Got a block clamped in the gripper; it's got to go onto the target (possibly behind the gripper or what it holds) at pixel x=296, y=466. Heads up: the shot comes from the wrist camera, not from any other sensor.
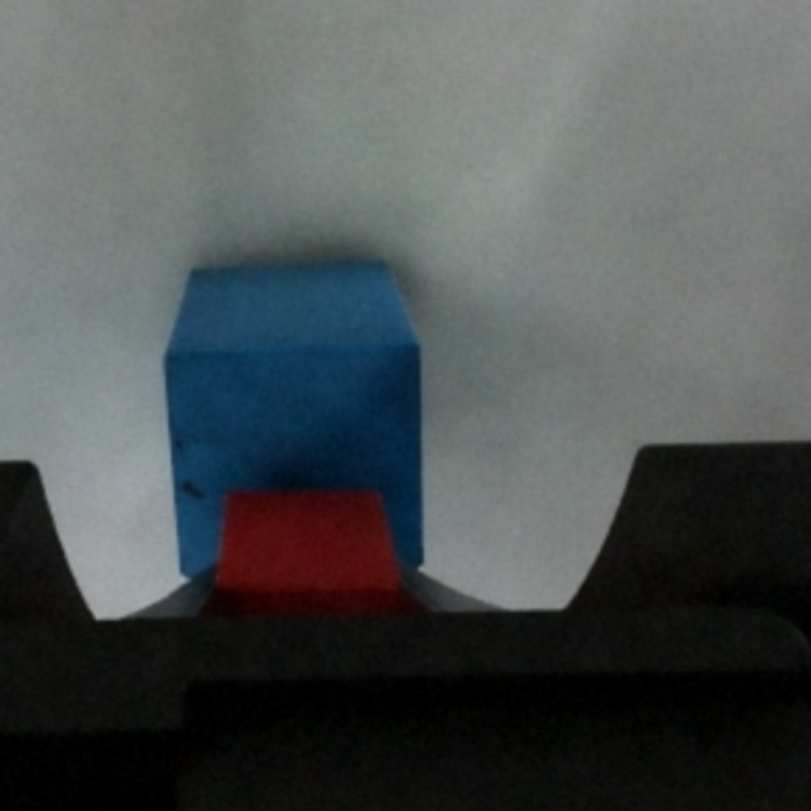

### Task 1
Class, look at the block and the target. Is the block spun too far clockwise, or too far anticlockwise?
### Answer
clockwise
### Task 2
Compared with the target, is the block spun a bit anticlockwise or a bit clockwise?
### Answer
clockwise
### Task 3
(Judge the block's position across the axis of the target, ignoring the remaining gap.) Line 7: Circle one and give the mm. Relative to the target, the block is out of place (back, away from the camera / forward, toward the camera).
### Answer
Back, away from the camera, 14.0 mm
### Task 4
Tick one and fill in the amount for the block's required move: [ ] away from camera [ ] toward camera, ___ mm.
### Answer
Toward camera, 14.0 mm
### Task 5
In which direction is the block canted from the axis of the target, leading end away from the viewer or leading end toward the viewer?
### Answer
away
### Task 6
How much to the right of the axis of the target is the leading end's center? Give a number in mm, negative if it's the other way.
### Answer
0.5
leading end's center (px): [303, 563]
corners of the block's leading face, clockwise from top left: [226, 489], [379, 488], [379, 635], [229, 636]
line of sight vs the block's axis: 34°
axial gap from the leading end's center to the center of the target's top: 9.7 mm
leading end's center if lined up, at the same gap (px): [297, 496]
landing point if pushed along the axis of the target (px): [301, 530]
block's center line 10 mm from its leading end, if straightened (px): [305, 602]
